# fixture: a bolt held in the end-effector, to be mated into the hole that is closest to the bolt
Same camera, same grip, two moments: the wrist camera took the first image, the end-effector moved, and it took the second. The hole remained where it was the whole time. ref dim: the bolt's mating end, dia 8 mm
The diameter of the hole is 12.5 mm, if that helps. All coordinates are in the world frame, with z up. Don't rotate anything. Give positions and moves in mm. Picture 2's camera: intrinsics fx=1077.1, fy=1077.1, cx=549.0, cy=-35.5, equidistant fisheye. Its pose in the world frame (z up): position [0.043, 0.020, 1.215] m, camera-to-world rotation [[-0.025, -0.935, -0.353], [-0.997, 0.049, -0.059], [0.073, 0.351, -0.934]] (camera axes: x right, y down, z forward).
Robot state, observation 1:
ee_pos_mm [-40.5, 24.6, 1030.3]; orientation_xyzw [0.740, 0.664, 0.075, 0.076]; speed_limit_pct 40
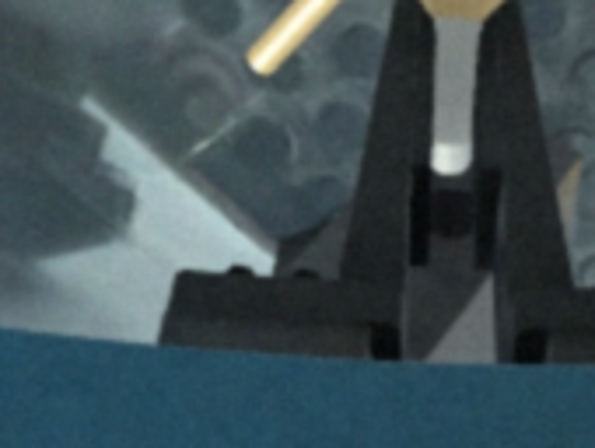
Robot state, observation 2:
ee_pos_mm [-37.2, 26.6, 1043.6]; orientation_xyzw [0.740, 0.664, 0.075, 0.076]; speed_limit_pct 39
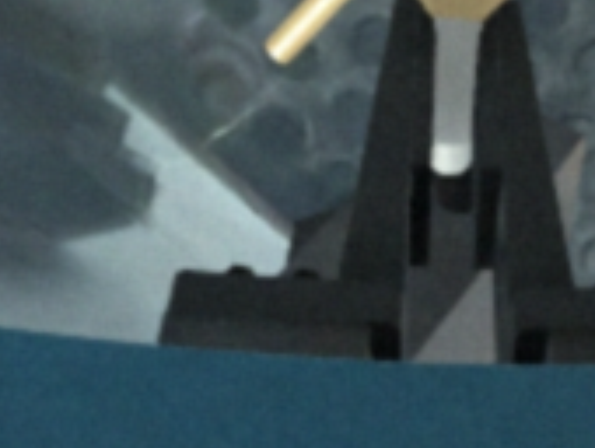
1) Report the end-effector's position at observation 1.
[-40.5, 24.6, 1030.3]

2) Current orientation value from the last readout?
[0.740, 0.664, 0.075, 0.076]
